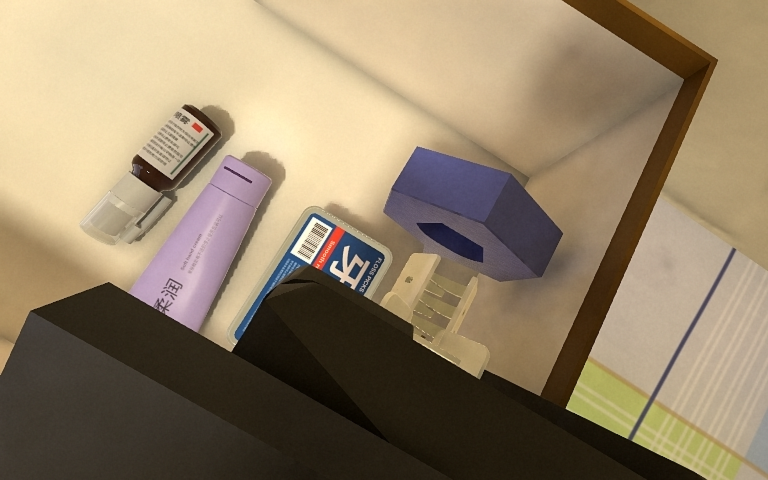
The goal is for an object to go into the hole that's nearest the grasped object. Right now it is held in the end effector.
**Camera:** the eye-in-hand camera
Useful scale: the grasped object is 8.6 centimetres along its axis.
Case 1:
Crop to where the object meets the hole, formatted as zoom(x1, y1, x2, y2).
zoom(380, 180, 550, 350)
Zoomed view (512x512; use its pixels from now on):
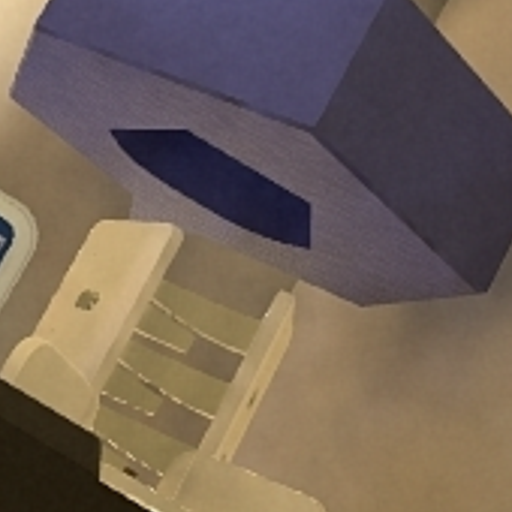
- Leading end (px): [204, 270]
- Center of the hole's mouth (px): [217, 184]
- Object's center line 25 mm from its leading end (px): [123, 424]
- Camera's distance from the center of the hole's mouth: 16.6 cm
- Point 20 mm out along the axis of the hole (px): [151, 302]
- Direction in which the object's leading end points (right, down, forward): [0.49, -0.83, 0.24]
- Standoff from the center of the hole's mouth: 12.1 mm
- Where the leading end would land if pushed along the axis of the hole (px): [243, 199]
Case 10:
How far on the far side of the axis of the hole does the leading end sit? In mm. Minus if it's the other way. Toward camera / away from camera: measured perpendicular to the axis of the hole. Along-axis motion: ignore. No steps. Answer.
+0.4
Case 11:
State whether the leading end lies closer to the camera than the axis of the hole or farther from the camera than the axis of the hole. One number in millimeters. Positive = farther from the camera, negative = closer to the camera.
+0.4
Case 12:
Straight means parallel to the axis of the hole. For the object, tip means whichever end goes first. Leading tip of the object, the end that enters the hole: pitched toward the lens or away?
Away
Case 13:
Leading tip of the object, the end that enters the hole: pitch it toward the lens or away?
Toward the lens
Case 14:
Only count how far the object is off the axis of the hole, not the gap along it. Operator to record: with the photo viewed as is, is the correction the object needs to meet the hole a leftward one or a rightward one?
Leftward
